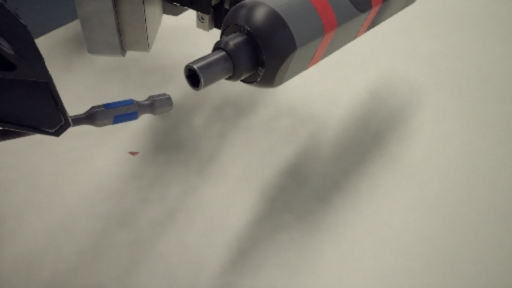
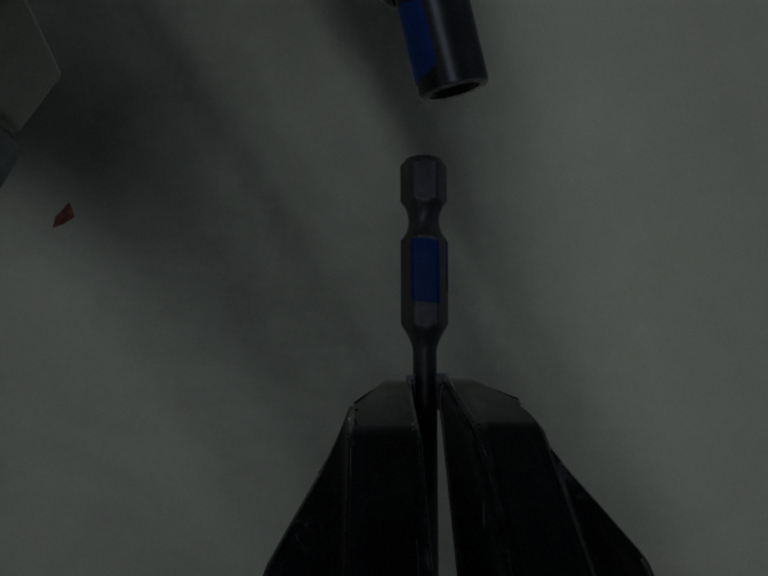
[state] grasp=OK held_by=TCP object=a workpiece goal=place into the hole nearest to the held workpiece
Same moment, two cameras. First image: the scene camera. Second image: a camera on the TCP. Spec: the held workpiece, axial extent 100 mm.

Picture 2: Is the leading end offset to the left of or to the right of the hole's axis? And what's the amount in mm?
Left, 6.8 mm

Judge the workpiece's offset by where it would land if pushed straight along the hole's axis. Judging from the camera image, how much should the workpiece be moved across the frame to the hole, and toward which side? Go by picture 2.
6.8 mm toward the right

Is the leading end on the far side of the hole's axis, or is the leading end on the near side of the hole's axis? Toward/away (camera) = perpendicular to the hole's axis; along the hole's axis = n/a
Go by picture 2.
Far side

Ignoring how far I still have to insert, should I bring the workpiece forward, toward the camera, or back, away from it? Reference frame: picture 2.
I should bring it forward.

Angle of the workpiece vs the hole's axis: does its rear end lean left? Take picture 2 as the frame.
Yes

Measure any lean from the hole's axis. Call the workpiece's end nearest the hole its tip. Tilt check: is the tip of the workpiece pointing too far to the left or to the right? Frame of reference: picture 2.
right

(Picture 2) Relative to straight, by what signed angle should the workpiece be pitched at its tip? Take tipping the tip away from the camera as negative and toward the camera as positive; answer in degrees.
+12°

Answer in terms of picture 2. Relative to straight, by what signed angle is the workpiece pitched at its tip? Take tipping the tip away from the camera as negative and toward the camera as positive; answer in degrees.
-12°
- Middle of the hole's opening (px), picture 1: (193, 78)
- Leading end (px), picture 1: (170, 102)
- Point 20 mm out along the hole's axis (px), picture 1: (144, 101)
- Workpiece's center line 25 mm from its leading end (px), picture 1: (96, 116)
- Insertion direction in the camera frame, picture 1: [0.66, -0.48, 0.58]
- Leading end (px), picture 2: (423, 159)
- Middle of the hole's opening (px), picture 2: (454, 91)
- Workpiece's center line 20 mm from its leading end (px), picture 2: (424, 288)
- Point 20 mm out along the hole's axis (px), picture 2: (486, 227)
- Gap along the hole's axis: 7.6 mm
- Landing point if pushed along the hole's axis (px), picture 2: (411, 110)
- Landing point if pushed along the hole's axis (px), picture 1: (186, 93)

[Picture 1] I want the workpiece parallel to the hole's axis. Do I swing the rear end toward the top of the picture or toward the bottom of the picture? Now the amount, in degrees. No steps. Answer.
Down, 15°
